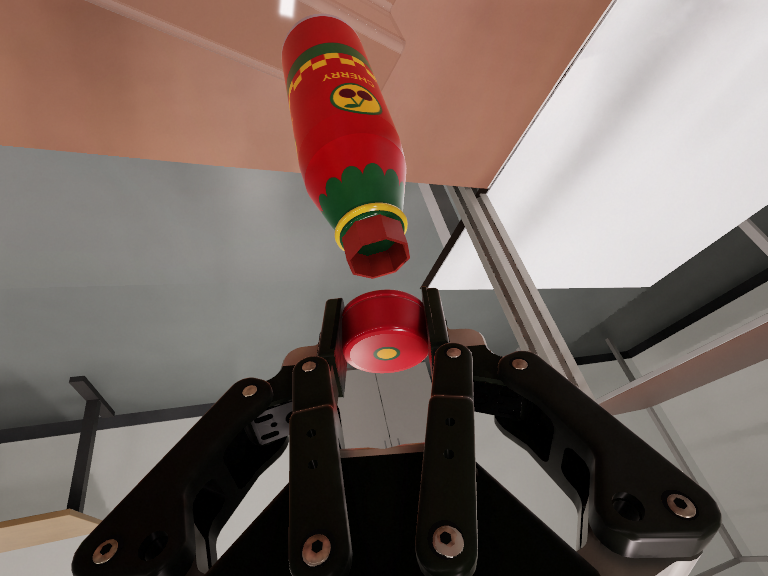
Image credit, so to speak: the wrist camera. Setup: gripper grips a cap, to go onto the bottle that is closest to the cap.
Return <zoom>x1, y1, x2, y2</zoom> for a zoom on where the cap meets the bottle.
<zoom>280, 190, 490, 400</zoom>
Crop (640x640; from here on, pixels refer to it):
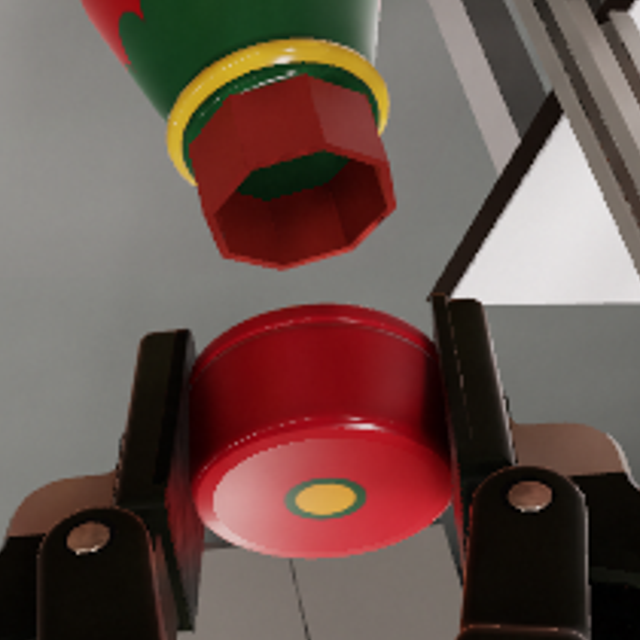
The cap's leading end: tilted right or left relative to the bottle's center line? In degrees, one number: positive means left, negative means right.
-8
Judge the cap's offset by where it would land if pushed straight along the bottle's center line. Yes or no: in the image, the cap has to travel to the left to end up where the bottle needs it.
No
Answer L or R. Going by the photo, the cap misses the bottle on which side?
L
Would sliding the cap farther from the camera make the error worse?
Yes
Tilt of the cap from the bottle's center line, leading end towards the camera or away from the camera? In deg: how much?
away, 8 degrees
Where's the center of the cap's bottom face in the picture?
[316, 380]
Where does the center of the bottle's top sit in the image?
[302, 211]
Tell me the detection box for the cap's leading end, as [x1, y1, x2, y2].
[187, 298, 444, 450]
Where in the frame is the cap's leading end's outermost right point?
[445, 361]
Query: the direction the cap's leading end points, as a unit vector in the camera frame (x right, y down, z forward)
[-0.06, -0.77, 0.64]
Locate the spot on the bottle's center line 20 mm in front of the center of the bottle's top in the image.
[333, 320]
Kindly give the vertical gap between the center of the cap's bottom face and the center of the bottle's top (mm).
27.9 mm
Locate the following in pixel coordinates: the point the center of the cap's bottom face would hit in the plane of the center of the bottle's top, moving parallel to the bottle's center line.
[275, 223]
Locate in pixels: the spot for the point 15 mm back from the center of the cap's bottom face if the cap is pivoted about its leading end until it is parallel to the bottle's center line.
[342, 477]
